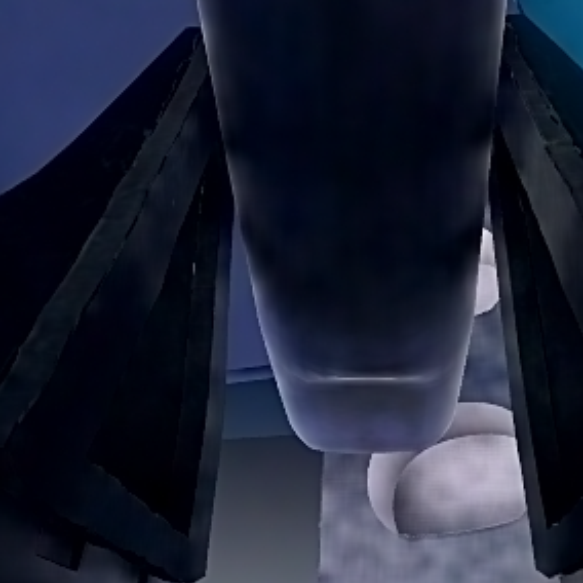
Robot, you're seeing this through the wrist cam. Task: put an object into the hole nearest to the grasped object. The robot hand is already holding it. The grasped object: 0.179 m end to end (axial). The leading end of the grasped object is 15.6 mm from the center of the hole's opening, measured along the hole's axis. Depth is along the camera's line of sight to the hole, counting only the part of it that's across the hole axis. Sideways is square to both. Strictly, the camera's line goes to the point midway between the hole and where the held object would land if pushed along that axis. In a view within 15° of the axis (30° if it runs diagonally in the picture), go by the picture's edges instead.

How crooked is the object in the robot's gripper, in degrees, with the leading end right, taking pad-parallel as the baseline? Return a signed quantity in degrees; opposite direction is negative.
0

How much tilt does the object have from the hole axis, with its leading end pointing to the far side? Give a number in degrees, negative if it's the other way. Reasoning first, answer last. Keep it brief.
Leading end at [370, 393]
50 mm back along its center line: [365, 279]
If it were straight, that would be at [281, 255]
The difference has a component of 51.5 px to the near side
At about 4.75 px/mm, that's 51.5 / 4.75 = 10.8 mm
Its back end leans asin(10.8 / 50) = 12° that way, so its leading end points to the far side
So: 12

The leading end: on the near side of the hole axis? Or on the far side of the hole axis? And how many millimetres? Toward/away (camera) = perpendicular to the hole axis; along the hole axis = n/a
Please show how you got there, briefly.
Leading end at [370, 393], hole at [452, 471]
Gap along the axis ≈ 15.6 mm
Pushed straight in, it lands at [392, 423]
Its miss has a component of 71.9 px to the far side
Scale that way ≈ 4.06 px/mm
Offset = 71.9 / 4.06 = 17.7 mm
So: Far side, 17.7 mm

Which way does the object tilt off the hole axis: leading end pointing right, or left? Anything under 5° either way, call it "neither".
Left

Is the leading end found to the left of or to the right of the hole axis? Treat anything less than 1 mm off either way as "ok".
Left

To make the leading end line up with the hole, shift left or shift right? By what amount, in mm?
Right, 4.3 mm

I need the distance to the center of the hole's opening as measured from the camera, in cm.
17.9 cm

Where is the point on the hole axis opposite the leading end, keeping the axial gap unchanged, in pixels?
[434, 445]
